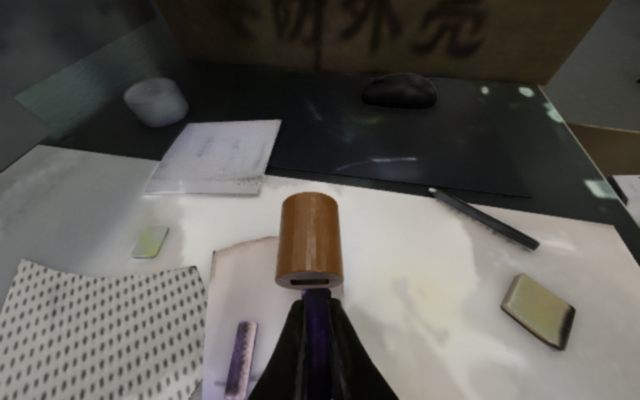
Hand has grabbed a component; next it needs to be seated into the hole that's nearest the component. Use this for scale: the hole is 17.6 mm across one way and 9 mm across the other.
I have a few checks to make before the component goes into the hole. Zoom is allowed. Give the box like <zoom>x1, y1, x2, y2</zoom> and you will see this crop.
<zoom>230, 200, 430, 400</zoom>
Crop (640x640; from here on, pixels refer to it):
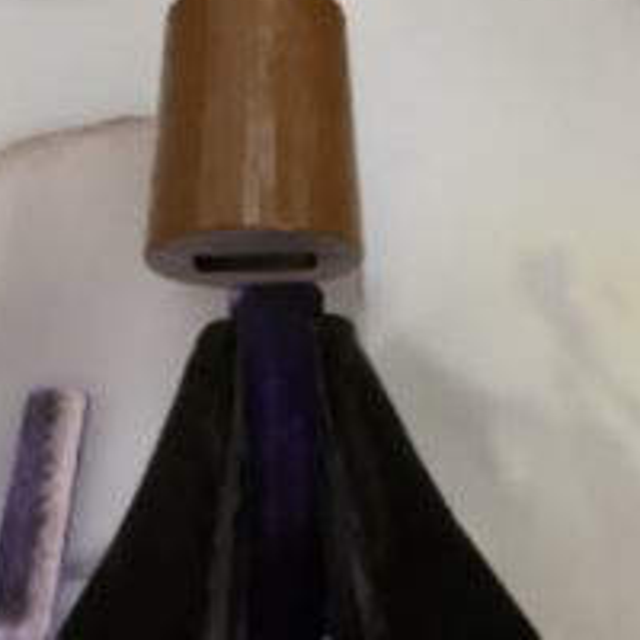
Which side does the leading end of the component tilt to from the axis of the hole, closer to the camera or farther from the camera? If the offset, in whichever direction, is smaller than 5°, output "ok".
Closer
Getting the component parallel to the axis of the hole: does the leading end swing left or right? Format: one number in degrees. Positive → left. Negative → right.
-2
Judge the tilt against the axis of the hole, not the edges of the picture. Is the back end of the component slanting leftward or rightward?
It slants rightward.
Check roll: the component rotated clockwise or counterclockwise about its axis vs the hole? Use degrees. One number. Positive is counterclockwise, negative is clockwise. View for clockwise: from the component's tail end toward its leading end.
-7
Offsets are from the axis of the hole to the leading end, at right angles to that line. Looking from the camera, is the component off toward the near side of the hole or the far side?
Near side
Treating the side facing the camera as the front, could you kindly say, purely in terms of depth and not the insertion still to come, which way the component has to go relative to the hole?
Toward the back
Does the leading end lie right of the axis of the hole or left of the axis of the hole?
Right
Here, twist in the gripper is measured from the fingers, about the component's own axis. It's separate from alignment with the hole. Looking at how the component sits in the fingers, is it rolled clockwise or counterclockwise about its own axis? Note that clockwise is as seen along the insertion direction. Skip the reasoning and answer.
Clockwise
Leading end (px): (275, 282)
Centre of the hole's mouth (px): (255, 263)
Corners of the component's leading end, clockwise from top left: (228, 284), (317, 279), (323, 280), (230, 285)
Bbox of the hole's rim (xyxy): [190, 253, 318, 272]
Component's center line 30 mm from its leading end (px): (283, 547)
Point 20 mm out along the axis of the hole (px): (254, 425)
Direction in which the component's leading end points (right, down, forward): [-0.04, -0.94, 0.34]
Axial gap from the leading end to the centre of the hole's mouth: 3.6 mm
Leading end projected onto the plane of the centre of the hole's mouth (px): (275, 255)
